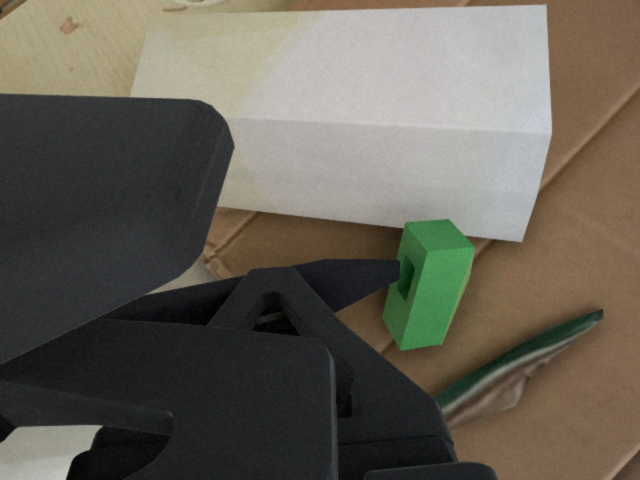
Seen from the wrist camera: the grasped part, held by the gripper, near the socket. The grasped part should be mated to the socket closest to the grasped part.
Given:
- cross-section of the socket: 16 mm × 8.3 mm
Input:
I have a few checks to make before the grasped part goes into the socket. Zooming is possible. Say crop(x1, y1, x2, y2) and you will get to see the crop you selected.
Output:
crop(300, 200, 450, 350)
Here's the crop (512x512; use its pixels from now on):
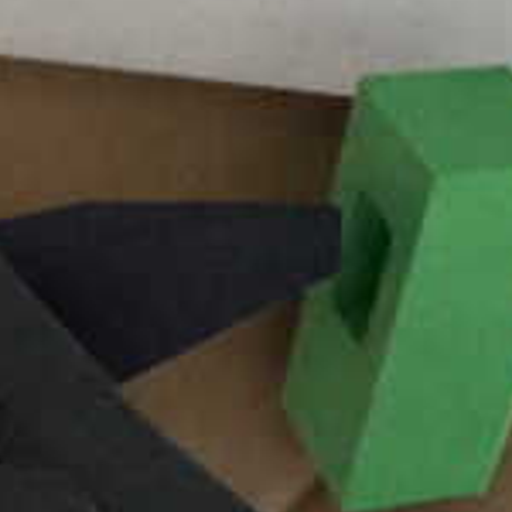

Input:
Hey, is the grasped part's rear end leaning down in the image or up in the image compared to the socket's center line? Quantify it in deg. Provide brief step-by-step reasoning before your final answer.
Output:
Leading end at (339, 236)
20 mm back along its center line: (162, 280)
If it were straight, that would be at (161, 255)
The difference has a component of 24.5 px down in the image
At about 9.87 px/mm, that's 24.5 / 9.87 = 2.5 mm
Its rear end leans asin(2.5 / 20) = 7° that way, so its leading end points up in the image
Final answer: 7° down

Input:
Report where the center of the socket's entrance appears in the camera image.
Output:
(360, 268)

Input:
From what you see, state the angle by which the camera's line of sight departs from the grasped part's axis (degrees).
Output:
67

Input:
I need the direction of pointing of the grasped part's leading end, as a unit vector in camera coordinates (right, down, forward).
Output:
[0.95, -0.21, 0.25]

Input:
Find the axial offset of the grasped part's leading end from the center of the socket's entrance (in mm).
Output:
2.7

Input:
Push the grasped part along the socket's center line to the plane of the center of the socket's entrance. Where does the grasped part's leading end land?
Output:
(363, 234)

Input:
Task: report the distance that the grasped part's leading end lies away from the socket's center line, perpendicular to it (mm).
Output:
3.9
